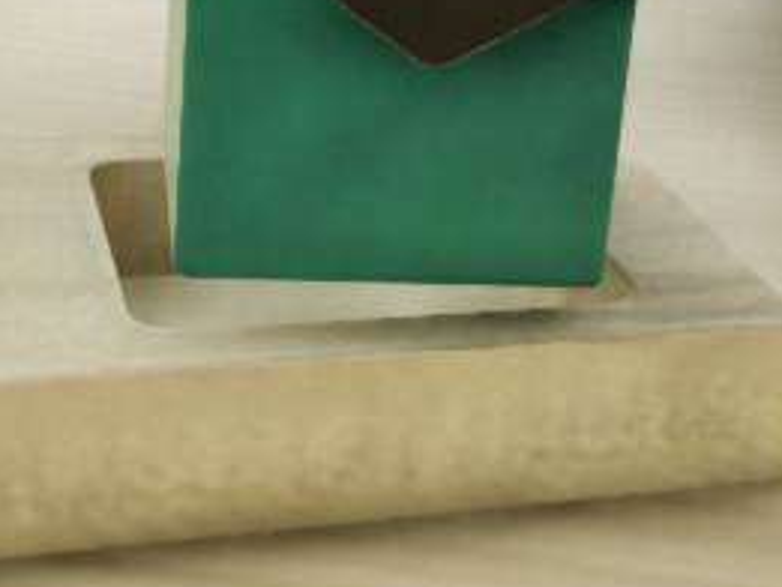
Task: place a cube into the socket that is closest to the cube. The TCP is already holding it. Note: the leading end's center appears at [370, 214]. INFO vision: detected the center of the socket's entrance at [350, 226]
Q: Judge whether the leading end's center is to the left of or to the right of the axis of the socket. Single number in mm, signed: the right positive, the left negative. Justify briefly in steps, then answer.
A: Leading end at [370, 214], socket at [350, 226]
Gap along the axis ≈ 2.9 mm
Pushed straight in, it lands at [369, 247]
Its miss has a component of 19.5 px to the right
Scale that way ≈ 12.26 px/mm
Offset = 19.5 / 12.26 = 1.6 mm
Answer: 1.6

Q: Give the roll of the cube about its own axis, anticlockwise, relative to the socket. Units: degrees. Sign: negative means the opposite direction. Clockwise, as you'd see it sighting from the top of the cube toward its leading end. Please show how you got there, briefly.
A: Across its leading end, its midline runs from [166, 207] to [561, 221]
Matched to the socket, that would run from [167, 213] to [557, 216]
So it's rolled about 5° clockwise
Answer: -5

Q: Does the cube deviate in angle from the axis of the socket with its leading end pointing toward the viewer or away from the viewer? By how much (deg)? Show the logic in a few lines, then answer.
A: If it were straight, the cube would be seen about 70° from end-on
It's seen about 71° from end-on
Its top leans 71 - 70 = 1° away from the viewer, so its leading end points toward the viewer
Answer: Toward, 1°

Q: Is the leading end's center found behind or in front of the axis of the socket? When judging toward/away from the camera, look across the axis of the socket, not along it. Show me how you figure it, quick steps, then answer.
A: Leading end at [370, 214], socket at [350, 226]
Gap along the axis ≈ 2.9 mm
Pushed straight in, it lands at [369, 247]
Its miss has a component of 21.0 px toward the viewer
Scale that way ≈ 4.16 px/mm
Offset = 21.0 / 4.16 = 5.0 mm
Answer: In front

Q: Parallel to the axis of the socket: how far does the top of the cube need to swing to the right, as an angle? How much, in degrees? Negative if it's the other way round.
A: -3

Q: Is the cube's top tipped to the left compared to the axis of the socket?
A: No
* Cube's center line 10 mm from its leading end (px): [380, 97]
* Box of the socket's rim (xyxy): [83, 147, 647, 332]
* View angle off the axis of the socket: 70°
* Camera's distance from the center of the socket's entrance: 17.6 cm
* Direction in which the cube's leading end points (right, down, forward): [-0.14, 0.94, 0.31]
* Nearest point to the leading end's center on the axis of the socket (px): [351, 194]
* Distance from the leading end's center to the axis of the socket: 5.3 mm
